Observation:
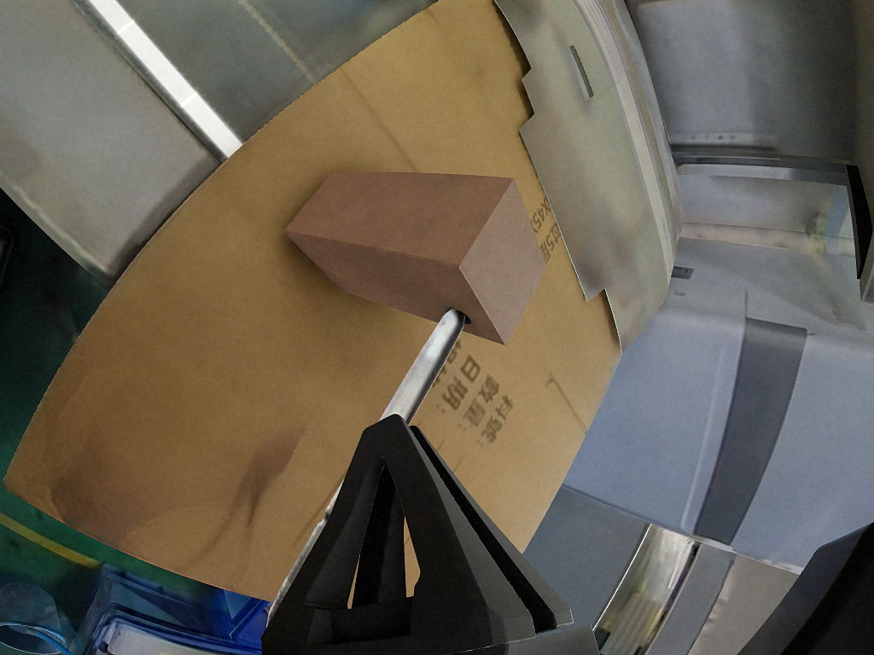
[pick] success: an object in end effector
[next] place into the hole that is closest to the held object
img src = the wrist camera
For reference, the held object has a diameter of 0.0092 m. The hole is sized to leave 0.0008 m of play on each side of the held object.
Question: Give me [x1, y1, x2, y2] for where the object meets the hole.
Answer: [410, 280, 520, 390]
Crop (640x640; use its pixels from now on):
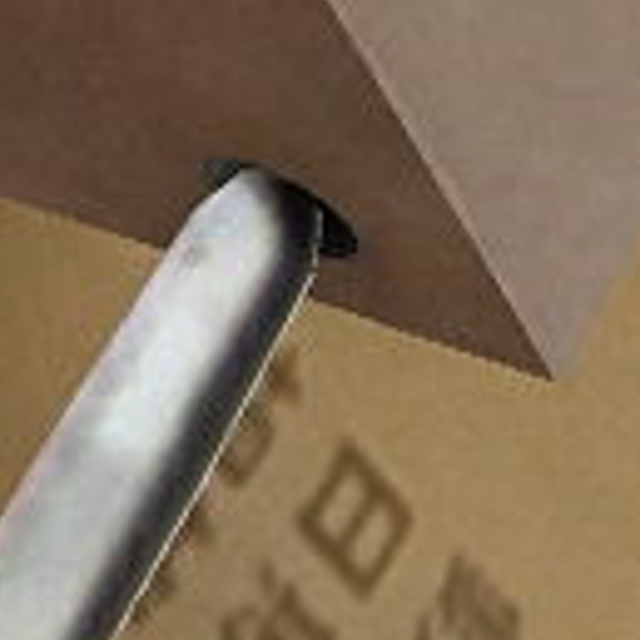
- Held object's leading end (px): (284, 191)
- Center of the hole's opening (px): (283, 210)
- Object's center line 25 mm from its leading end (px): (82, 535)
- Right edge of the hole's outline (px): (356, 253)
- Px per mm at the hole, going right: 15.4
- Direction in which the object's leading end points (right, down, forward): [0.49, -0.82, 0.30]
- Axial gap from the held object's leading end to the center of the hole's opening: 2 mm
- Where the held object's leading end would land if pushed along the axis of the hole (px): (295, 171)
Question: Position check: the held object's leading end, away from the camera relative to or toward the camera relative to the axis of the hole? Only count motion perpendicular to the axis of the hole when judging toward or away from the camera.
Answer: Toward
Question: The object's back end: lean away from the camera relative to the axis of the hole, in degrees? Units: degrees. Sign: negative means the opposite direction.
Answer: -1
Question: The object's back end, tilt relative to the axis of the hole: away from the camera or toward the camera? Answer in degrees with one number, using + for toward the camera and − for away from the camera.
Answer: 1
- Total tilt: 2°
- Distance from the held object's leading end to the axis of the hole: 7 mm
